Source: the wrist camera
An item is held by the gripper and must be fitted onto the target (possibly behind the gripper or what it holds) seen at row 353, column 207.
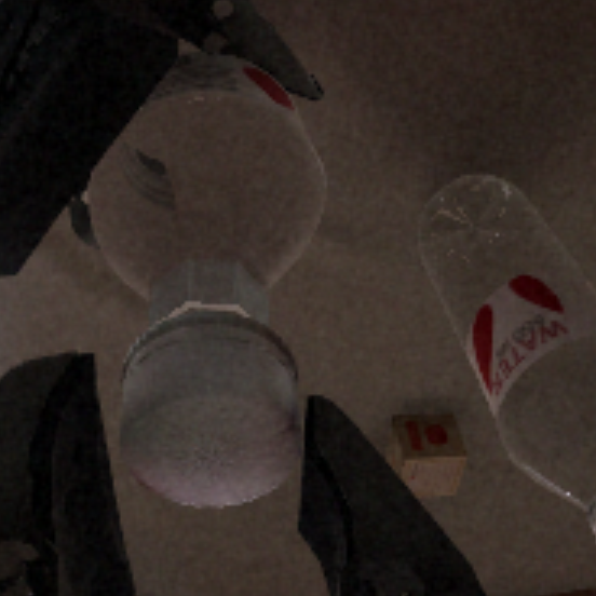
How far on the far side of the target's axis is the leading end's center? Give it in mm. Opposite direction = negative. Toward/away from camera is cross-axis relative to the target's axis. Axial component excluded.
-4.9
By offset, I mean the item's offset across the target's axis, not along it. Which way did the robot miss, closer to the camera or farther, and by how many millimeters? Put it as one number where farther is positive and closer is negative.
-4.9 mm
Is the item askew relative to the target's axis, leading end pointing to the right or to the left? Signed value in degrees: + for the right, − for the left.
0
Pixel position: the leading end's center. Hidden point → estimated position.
(209, 380)
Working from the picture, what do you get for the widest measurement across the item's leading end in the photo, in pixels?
175 px
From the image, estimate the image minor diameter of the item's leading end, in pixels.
126 px
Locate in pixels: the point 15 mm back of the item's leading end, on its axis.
(210, 439)
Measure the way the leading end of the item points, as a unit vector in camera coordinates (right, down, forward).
[0.01, -0.66, 0.75]
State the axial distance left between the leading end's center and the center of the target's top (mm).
13.9 mm
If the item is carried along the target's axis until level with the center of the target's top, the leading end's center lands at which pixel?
(209, 335)
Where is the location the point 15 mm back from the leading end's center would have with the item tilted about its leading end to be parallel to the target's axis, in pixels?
(209, 437)
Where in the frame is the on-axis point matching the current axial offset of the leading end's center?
(207, 398)
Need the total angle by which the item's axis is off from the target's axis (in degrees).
2°
